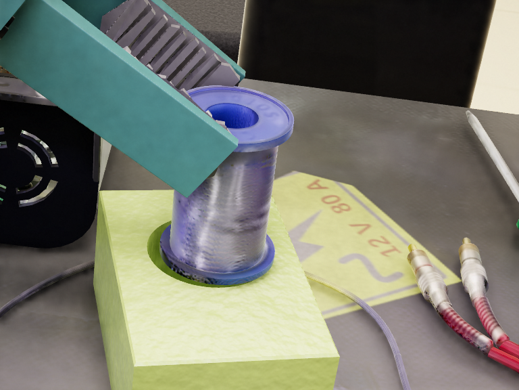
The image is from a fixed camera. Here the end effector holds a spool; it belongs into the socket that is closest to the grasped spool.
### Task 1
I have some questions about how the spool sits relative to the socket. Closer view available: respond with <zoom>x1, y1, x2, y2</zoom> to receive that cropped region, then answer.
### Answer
<zoom>80, 60, 340, 320</zoom>
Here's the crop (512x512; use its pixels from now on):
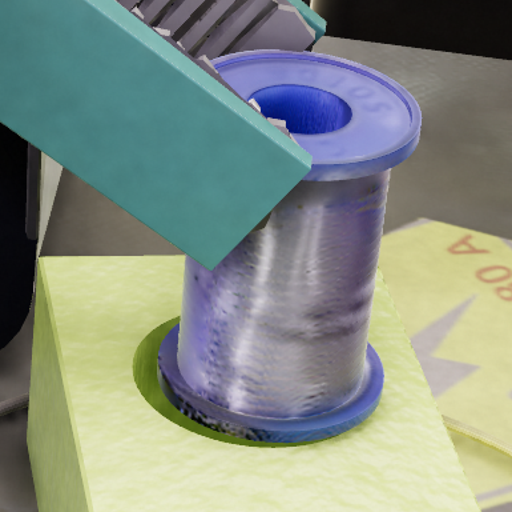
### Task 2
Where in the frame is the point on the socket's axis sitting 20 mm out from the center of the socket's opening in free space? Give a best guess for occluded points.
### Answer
[267, 277]
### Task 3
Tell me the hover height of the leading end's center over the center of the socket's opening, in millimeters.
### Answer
1.3 mm
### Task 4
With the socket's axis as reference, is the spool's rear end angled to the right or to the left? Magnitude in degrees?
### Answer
left, 2°
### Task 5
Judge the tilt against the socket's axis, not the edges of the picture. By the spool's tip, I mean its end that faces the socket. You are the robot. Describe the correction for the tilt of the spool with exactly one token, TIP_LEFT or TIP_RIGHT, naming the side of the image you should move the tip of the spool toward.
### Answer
TIP_LEFT
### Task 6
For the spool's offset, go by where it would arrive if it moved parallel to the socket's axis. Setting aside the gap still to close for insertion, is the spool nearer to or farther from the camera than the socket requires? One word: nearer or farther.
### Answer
nearer
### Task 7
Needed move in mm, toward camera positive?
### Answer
-1.8 mm
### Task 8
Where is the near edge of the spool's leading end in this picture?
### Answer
[262, 442]
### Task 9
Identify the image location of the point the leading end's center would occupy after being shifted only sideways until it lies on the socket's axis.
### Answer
[255, 368]
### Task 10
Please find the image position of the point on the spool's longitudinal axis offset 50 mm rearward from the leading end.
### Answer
[294, 120]
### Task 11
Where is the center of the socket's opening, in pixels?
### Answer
[255, 374]
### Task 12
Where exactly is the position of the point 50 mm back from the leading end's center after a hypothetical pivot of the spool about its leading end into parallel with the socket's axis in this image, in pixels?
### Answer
[303, 123]
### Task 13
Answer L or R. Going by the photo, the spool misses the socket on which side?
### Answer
R
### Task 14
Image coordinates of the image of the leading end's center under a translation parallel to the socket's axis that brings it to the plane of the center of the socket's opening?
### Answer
[270, 382]
